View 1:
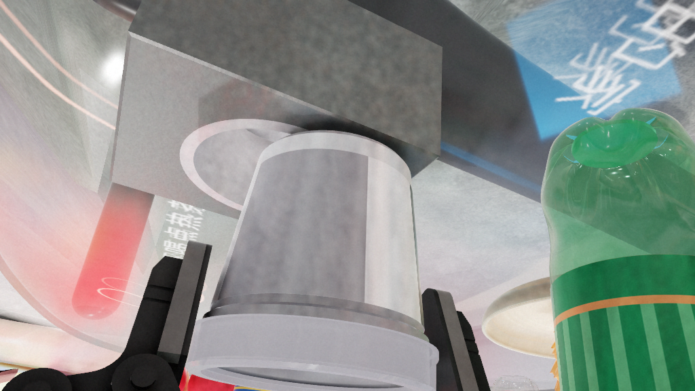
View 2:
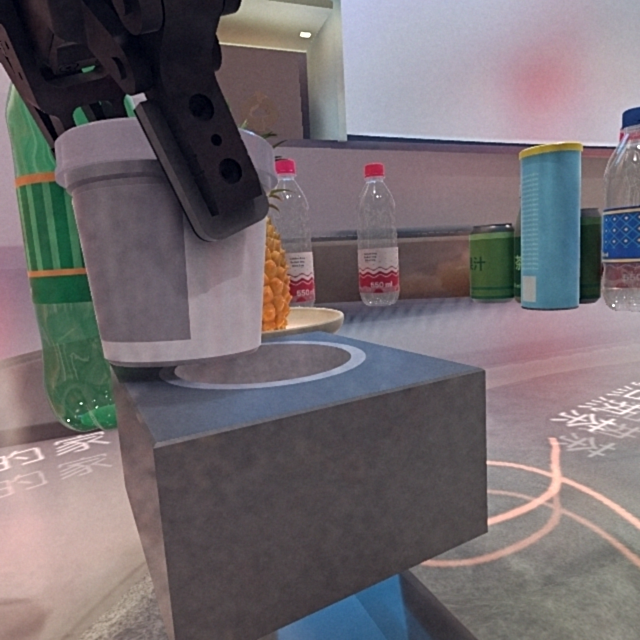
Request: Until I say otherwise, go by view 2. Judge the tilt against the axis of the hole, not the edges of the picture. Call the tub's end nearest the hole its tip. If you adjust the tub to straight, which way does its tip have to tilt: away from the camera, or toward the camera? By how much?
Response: Away from the camera, 3 degrees

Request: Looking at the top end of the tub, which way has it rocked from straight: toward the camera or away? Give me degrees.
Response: Away from the camera, 3°

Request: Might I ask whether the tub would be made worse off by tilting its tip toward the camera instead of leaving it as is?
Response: Yes

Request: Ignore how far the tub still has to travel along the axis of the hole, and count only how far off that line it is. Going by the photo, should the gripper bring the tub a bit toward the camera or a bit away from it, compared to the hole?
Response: A bit toward the camera, 7.5 mm.

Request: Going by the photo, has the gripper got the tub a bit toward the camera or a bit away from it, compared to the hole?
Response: A bit away from the camera, 7.5 mm.

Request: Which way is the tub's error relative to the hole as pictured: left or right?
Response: Left

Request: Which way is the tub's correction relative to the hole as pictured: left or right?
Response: Right

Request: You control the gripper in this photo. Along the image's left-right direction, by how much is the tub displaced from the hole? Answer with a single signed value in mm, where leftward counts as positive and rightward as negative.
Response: +26.3 mm
